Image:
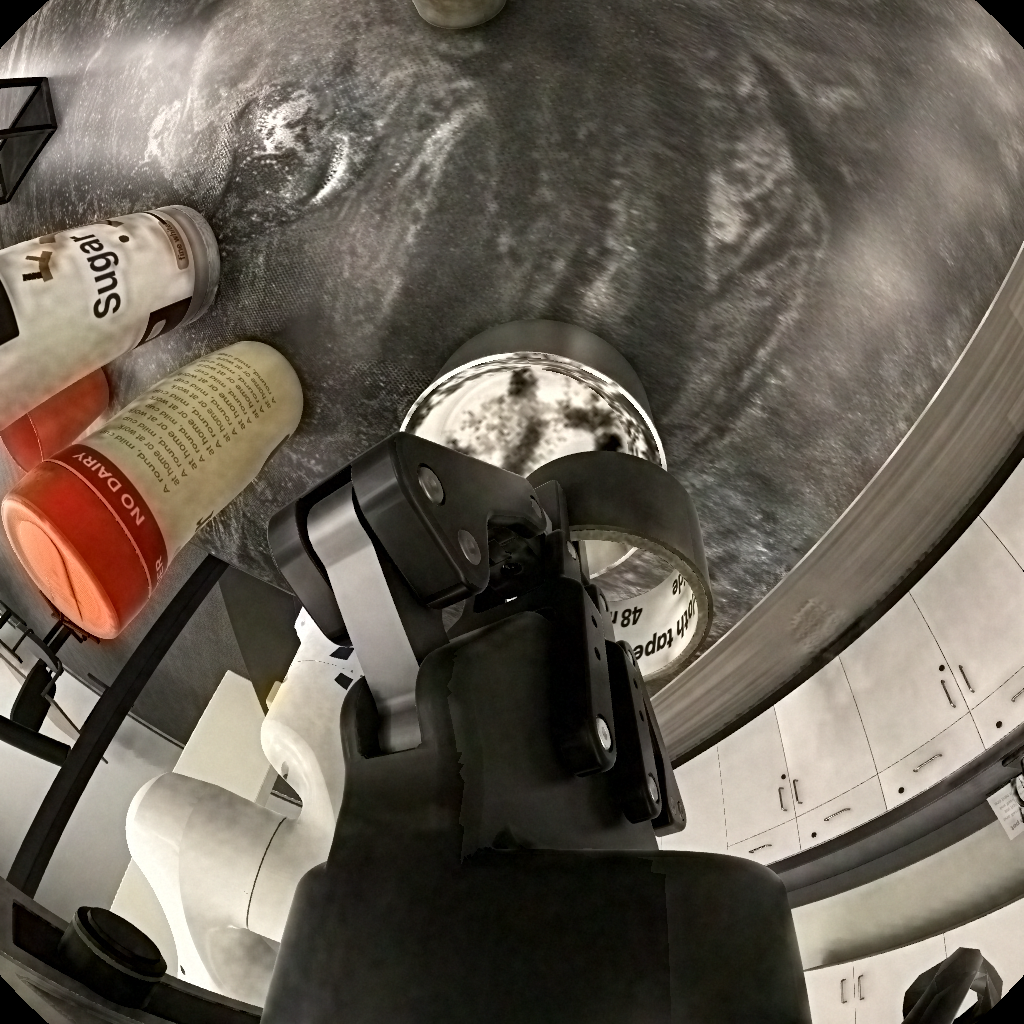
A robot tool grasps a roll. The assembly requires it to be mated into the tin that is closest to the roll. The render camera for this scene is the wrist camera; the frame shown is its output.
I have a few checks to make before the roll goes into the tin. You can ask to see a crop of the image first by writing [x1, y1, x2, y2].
[290, 150, 870, 730]
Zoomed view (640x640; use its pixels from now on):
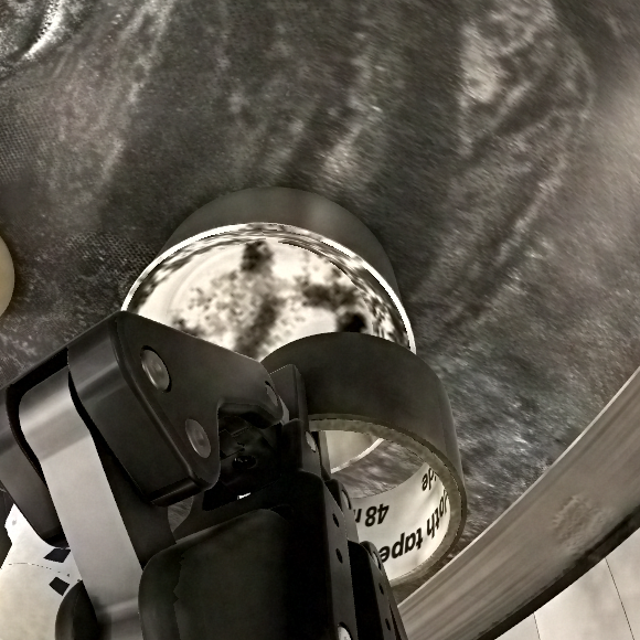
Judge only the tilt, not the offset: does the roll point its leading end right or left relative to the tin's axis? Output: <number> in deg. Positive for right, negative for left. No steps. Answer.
+3.7
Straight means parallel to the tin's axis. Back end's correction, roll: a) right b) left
a
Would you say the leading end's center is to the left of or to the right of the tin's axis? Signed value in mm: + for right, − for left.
+33.1
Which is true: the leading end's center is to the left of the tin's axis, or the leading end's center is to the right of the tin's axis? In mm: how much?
right, 33.1 mm
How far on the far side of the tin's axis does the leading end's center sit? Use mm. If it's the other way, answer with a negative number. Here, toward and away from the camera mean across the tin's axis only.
+21.3
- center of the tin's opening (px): (262, 373)
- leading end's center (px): (343, 429)
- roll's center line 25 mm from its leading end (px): (340, 472)
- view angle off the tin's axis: 33.2°
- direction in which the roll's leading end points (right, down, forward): [0.19, -0.57, 0.80]
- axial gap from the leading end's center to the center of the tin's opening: 4.7 mm
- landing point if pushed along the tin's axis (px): (343, 422)
